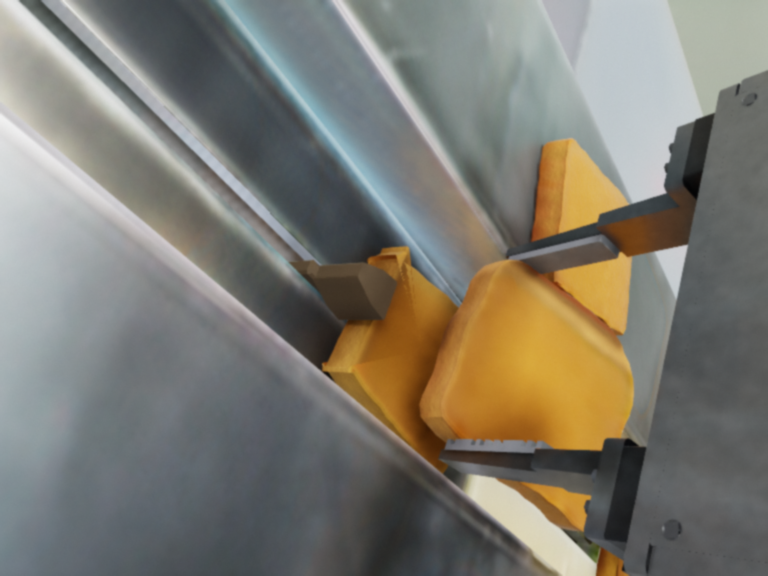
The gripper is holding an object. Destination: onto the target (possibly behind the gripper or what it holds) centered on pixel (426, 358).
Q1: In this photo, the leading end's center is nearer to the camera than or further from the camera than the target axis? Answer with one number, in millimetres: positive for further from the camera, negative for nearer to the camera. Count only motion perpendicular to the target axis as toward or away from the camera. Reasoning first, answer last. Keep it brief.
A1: Leading end at (526, 389), target at (426, 358)
Gap along the axis ≈ 30.8 mm
Pushed straight on, it lands at (458, 385)
Its miss has a component of 32.3 px further from the camera
Scale that way ≈ 1.32 px/mm
Offset = 32.3 / 1.32 = 24.5 mm
Answer: 24.5
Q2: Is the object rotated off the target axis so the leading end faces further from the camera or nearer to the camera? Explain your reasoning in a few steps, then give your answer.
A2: Leading end at (526, 389)
10 mm back along its center line: (545, 387)
If it were straight, that would be at (550, 390)
The difference has a component of 3.2 px nearer to the camera
At about 1.1 px/mm, that's 3.2 / 1.1 = 2.9 mm
Its rear end leans asin(2.9 / 10) = 17° that way, so its leading end points further from the camera
Answer: further
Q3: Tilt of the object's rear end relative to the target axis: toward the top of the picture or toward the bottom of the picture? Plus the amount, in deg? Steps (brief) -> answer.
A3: Leading end at (526, 389)
10 mm back along its center line: (545, 387)
If it were straight, that would be at (550, 390)
The difference has a component of 2.4 px toward the top of the picture
At about 2.65 px/mm, that's 2.4 / 2.65 = 0.9 mm
Its rear end leans asin(0.9 / 10) = 5° that way, so its leading end points toward the bottom of the picture
Answer: up, 5°
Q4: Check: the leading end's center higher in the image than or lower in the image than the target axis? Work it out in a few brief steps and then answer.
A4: Leading end at (526, 389), target at (426, 358)
Gap along the axis ≈ 30.8 mm
Pushed straight on, it lands at (458, 385)
Its miss has a component of 24.8 px toward the bottom of the picture
Scale that way ≈ 2.5 px/mm
Offset = 24.8 / 2.5 = 9.9 mm
Answer: lower
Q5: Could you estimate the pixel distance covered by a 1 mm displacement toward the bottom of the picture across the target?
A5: 2.6
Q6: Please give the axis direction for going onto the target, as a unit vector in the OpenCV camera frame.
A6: [-0.80, 0.03, 0.60]
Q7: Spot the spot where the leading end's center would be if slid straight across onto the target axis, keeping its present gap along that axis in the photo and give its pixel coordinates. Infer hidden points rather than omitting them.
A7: (497, 361)
